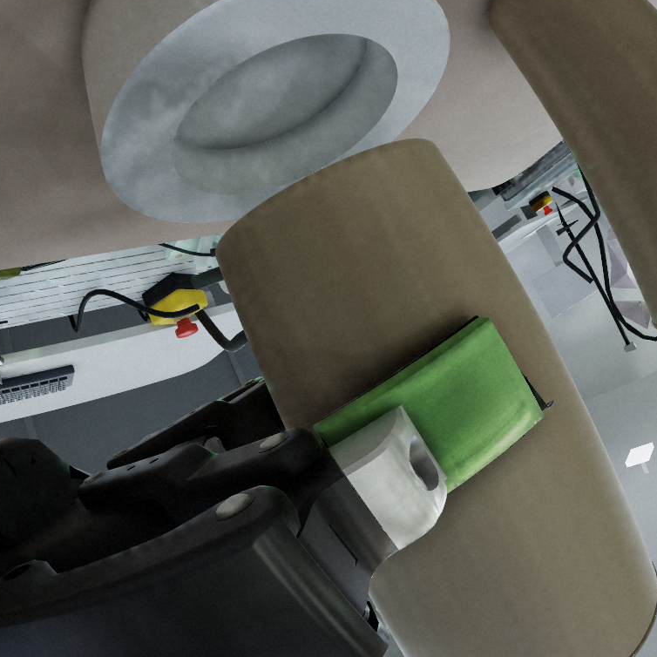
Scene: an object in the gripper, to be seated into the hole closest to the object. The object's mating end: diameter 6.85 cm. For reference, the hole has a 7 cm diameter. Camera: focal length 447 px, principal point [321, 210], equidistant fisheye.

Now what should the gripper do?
Tilt the object's rear end 10 degrees toward the viewer, pivoting on its leading end. Shift the object 0.8 mm to the right and 2.8 mm toward the viewer. Then guide it straight in.
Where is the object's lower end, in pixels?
[324, 198]
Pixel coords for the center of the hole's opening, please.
[290, 126]
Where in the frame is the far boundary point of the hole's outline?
[313, 171]
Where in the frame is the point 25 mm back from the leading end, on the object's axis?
[366, 281]
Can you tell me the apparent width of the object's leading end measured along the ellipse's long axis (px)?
242
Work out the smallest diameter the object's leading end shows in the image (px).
49
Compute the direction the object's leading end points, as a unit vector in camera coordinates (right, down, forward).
[-0.45, -0.88, 0.17]
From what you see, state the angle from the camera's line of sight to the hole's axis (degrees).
59
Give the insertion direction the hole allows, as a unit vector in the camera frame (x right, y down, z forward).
[-0.42, -0.84, 0.34]
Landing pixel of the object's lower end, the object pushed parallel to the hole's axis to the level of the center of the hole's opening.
[290, 132]
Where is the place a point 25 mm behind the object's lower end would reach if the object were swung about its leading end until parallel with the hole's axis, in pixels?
[365, 280]
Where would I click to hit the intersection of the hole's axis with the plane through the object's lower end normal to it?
[325, 194]
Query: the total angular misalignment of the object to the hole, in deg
10
